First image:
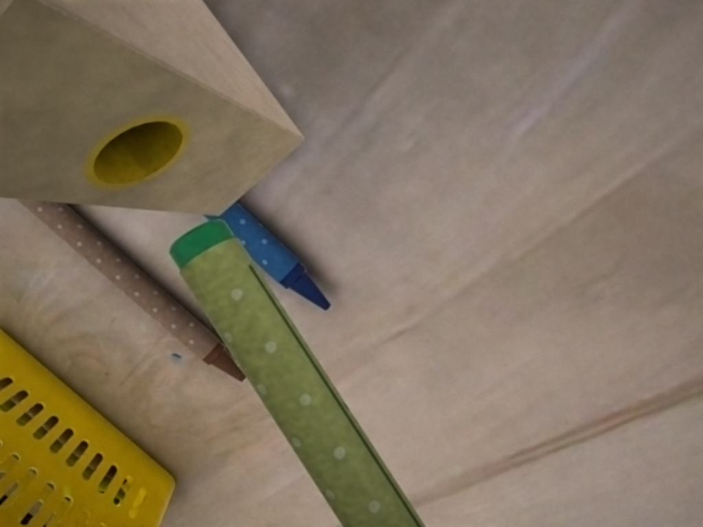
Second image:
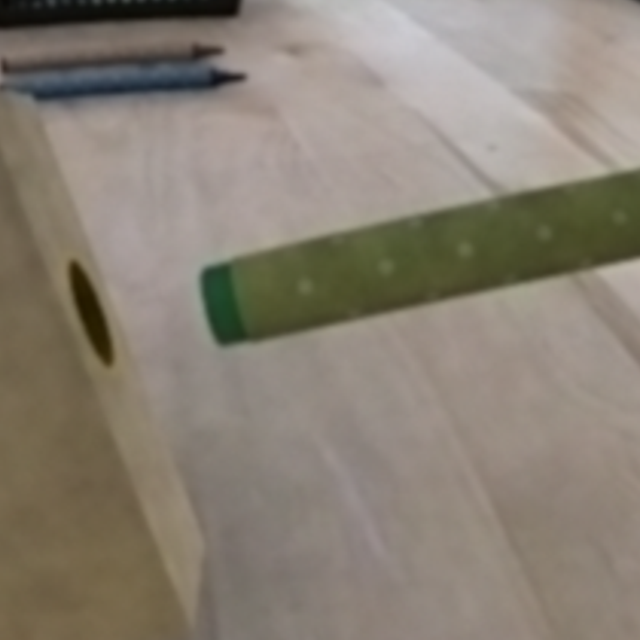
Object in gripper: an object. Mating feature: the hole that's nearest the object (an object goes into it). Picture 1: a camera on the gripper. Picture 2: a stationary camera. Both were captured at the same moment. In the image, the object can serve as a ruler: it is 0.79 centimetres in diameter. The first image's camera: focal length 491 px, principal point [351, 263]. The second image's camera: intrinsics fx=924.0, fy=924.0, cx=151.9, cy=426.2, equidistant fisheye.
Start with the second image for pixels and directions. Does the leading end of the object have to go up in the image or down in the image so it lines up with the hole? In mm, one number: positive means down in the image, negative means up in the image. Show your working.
Leading end at [210, 308], hole at [91, 313]
Gap along the axis ≈ 10.7 mm
Pushed straight in, it lands at [100, 346]
Its miss has a component of 34.1 px down in the image
Scale that way ≈ 10.79 px/mm
Offset = 34.1 / 10.79 = 3.2 mm
=> -3.2
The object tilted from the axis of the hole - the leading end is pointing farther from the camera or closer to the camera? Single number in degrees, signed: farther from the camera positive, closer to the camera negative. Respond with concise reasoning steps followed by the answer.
If it were straight, the object would be seen about 84° from end-on
It's seen about 81° from end-on
Its back end leans 84 - 81 = 3° closer to the camera, so its leading end points farther from the camera
=> +3
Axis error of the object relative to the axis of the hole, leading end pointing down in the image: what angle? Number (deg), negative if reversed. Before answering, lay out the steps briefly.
Leading end at [210, 308]
30 mm back along its center line: [535, 235]
If it were straight, that would be at [522, 205]
The difference has a component of 31.9 px down in the image
At about 11.25 px/mm, that's 31.9 / 11.25 = 2.8 mm
Its back end leans asin(2.8 / 30) = 5° that way, so its leading end points up in the image
=> -5
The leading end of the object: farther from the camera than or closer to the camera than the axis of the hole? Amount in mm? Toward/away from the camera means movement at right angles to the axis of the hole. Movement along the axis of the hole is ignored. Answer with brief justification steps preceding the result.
The second image: leading end at [210, 308], hole at [91, 313]
The first image: leading end at [196, 235], hole at [140, 154]
Let g be the gap along the axis, d the offset away from the second image's camera, and s the offset downward in the second image
s ≈ 3.2 mm
In the second image it looks 10.2 mm out along the axis: 0.98 g + 0.22 d = 10.2
In the first image it looks 0.0 mm across the axis (right is positive): 0.94 d + 0.34 s = 0.0
Solving: g = 10.7 mm, d = -1.2 mm
=> 1.2 mm closer
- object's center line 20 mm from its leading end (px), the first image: [286, 375]
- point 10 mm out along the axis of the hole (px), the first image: [186, 222]
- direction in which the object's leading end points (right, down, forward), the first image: [-0.55, -0.84, 0.02]
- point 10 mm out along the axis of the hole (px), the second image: [192, 277]
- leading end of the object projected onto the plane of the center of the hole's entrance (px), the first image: [148, 166]
